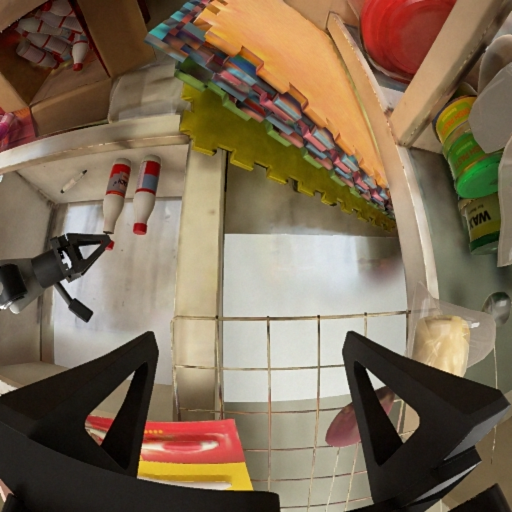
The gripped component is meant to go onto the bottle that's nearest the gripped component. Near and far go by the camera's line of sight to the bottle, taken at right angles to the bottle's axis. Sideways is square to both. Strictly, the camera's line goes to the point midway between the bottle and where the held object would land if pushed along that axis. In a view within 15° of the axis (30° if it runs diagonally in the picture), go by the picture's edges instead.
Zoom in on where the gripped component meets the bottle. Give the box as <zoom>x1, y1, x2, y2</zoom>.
<zoom>60, 190, 160, 290</zoom>
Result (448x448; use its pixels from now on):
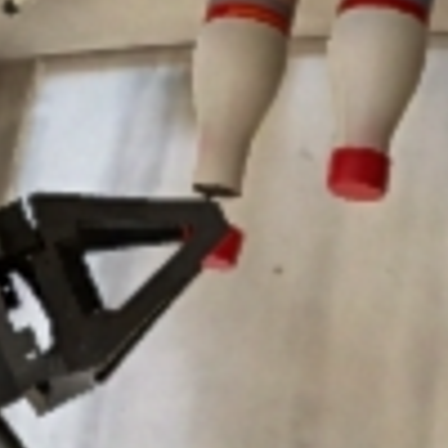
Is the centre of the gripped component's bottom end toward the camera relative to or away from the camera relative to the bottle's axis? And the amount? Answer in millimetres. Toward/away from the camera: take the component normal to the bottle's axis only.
Can't tell exactly from this view: probably between 18.0 mm toward and 8.0 mm away. A closer look or another angle would help.
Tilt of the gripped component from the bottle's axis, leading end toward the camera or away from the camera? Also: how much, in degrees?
0 degrees
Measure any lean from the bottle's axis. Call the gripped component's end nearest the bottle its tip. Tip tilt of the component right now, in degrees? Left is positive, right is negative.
-7°
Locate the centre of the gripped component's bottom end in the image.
(216, 227)
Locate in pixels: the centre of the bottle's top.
(216, 191)
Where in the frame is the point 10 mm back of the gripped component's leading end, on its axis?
(210, 251)
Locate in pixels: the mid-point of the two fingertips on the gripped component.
(221, 223)
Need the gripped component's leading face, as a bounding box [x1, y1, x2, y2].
[187, 215, 245, 238]
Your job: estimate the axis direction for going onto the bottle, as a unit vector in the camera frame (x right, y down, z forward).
[0.00, -0.97, 0.24]
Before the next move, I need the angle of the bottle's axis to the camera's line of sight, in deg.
73 degrees
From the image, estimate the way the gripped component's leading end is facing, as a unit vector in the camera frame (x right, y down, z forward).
[0.09, -0.95, 0.31]
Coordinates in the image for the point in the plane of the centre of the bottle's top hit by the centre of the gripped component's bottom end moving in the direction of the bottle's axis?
(221, 193)
